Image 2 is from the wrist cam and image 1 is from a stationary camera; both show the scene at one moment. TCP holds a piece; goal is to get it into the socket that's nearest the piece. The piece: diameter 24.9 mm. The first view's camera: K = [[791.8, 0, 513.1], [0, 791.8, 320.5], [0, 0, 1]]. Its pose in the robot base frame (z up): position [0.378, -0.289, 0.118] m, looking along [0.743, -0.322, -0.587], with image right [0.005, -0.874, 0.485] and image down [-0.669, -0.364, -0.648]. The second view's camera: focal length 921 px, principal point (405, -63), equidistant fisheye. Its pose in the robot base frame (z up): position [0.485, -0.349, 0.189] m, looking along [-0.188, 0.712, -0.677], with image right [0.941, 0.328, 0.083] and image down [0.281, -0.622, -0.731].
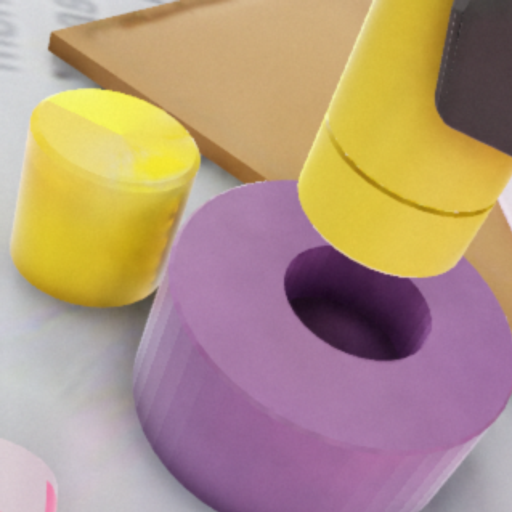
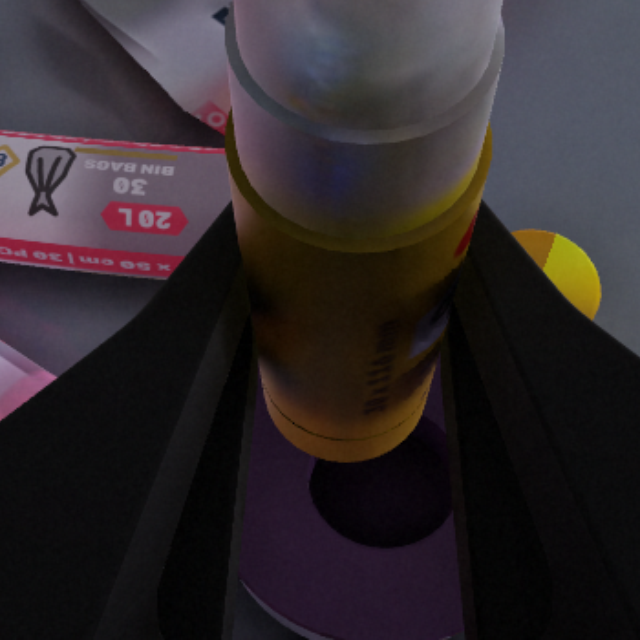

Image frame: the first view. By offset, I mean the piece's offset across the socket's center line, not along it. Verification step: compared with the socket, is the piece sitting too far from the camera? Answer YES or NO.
NO
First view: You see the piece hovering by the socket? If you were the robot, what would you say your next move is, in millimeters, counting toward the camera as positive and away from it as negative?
-10.5 mm
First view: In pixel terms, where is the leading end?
(382, 217)
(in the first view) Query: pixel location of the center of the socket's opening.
(361, 300)
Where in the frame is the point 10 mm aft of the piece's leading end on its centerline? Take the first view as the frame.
(410, 163)
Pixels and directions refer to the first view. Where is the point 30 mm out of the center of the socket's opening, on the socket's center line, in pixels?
(435, 167)
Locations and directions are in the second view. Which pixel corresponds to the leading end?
(345, 387)
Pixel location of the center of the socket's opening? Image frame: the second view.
(385, 475)
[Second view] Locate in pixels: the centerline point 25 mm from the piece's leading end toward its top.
(348, 322)
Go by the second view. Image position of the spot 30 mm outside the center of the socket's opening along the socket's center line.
(398, 427)
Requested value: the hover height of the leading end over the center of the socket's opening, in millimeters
24.7
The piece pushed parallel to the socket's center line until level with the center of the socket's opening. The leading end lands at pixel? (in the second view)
(341, 431)
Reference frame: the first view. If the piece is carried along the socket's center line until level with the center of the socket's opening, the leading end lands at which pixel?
(322, 328)
